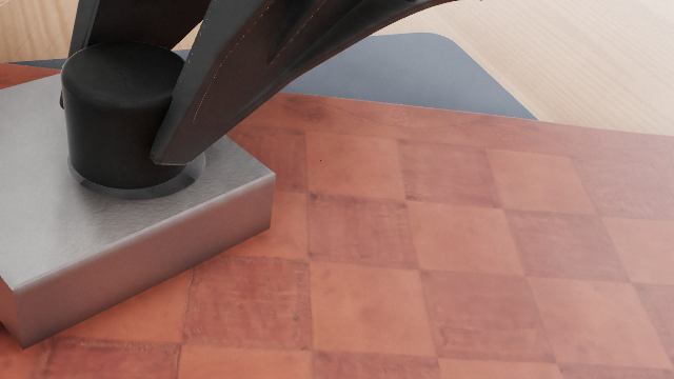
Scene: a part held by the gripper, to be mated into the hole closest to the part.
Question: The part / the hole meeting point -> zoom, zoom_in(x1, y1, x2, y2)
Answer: zoom_in(10, 0, 260, 250)
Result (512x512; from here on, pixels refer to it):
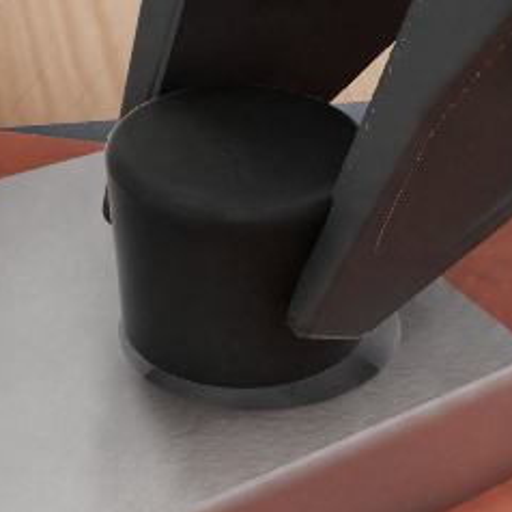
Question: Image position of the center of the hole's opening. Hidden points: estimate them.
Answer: (262, 324)
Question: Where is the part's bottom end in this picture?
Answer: (248, 316)
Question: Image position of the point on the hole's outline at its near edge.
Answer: (265, 410)
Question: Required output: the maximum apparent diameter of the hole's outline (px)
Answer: 282 px
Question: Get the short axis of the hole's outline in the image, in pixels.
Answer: 161 px
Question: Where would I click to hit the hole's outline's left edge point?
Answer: (118, 327)
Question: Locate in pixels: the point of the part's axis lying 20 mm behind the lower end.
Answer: (243, 172)
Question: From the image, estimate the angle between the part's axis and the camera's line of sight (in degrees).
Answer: 54°
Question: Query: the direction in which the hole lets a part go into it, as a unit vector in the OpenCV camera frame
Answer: [-0.14, 0.78, 0.60]
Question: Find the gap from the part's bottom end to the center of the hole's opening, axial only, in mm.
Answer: 2.0 mm
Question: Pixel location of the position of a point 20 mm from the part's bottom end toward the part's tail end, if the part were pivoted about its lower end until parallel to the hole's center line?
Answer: (243, 172)
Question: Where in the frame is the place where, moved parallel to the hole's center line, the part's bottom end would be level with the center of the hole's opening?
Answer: (248, 330)
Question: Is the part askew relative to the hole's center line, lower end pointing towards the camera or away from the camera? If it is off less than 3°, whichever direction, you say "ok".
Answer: ok
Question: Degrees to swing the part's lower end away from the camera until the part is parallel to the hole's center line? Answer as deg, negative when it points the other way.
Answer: 0
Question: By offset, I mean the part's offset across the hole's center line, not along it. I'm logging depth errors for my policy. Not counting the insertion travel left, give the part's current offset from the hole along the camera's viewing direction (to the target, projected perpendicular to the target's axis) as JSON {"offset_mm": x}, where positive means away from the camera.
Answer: {"offset_mm": -1.0}
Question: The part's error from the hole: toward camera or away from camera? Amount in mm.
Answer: Toward camera, 1.0 mm.
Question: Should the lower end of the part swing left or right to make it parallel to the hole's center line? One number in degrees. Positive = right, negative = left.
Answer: 0
